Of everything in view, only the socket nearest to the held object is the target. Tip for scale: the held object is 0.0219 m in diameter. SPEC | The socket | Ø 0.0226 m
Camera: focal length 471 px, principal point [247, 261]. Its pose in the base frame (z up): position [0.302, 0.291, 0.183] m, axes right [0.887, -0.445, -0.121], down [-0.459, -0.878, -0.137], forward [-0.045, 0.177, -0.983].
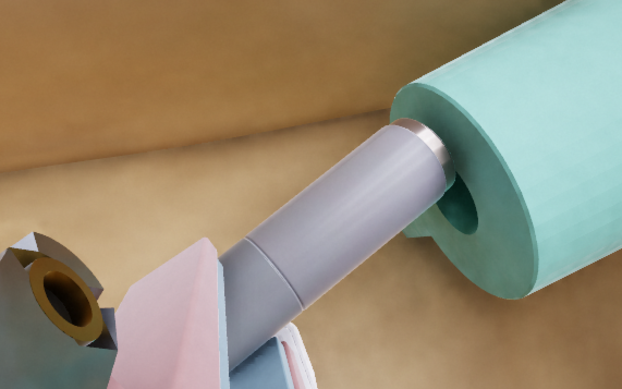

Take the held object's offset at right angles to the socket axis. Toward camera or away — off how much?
8.8 mm toward the camera.
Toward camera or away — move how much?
8.8 mm away from the camera.
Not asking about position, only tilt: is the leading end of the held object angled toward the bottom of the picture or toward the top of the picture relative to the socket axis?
up
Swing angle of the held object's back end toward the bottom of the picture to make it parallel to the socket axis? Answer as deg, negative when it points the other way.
-11
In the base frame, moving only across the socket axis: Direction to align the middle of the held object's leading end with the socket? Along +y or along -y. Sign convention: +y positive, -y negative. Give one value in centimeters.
-1.10
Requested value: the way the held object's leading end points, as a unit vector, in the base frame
[0.97, 0.22, -0.11]
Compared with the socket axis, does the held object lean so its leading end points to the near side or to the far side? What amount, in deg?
8° to the far side
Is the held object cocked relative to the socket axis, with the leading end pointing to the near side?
no
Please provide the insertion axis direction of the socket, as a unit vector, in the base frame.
[1.00, 0.00, 0.00]
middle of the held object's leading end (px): [421, 154]
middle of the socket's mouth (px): [450, 196]
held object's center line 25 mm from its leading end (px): [343, 217]
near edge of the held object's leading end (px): [442, 139]
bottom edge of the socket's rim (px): [470, 234]
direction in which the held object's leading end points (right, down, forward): [0.78, -0.62, 0.10]
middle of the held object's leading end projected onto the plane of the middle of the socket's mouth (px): [439, 144]
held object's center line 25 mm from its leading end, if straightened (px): [329, 202]
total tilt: 14°
